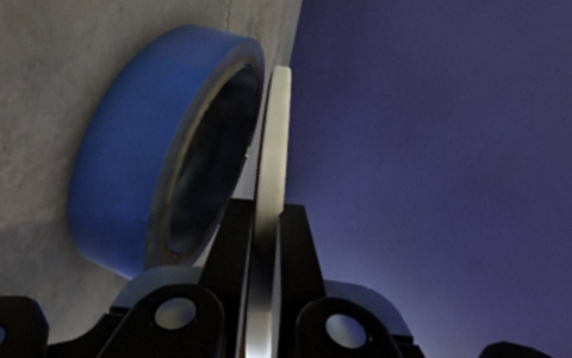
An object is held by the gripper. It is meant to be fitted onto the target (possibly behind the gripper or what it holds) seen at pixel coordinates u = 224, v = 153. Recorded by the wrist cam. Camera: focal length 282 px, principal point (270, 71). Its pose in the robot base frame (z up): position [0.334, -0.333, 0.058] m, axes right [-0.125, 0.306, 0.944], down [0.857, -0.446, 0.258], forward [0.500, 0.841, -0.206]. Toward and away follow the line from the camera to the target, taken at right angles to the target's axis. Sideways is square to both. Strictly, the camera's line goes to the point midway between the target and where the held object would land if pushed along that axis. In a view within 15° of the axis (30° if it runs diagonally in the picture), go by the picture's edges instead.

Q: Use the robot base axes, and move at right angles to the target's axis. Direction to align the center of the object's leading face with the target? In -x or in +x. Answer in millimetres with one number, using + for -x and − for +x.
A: 13.7

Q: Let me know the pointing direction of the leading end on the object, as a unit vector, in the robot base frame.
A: [0.08, -0.22, -0.97]

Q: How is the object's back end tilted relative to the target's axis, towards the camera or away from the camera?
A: Away

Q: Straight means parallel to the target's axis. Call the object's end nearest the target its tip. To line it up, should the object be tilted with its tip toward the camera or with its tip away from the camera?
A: Tilt it 4° with its tip away from the camera.

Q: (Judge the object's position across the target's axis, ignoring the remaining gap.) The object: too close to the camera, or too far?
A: Too far

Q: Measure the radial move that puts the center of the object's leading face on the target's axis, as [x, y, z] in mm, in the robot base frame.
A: [-13.7, -1.3, 0.0]

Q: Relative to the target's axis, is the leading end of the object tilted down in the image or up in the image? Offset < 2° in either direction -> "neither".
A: Down

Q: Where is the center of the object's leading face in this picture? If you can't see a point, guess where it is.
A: (263, 188)

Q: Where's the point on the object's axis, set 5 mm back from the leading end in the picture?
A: (274, 189)

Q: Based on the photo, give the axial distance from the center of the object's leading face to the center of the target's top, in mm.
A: 17.8 mm

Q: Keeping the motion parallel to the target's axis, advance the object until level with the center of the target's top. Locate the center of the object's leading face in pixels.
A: (224, 174)

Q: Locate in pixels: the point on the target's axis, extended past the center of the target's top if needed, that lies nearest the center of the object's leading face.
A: (265, 168)
